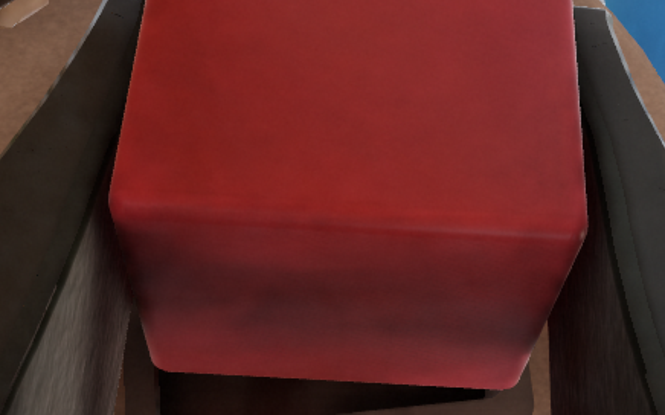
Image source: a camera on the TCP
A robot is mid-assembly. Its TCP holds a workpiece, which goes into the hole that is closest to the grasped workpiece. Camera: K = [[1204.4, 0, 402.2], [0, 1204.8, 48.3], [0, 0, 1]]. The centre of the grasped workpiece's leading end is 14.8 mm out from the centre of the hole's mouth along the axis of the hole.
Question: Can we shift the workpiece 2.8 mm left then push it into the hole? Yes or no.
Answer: No. Tilt the workpiece's rear end 2° right and 13° toward the bottom of the picture, pivoting on its leading end. Turn it 9° counterclockwise, as seen from its rear end. Then make that move, and slide it straight in.
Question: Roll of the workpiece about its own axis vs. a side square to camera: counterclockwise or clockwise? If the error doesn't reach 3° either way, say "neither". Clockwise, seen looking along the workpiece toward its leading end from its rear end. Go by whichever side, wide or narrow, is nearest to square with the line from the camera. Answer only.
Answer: neither
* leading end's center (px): (345, 220)
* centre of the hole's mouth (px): (319, 241)
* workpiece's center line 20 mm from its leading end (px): (352, 151)
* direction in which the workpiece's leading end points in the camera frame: [-0.08, 0.57, 0.81]
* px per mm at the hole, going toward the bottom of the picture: 6.3
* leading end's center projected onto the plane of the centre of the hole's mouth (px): (337, 242)
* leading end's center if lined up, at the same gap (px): (326, 218)
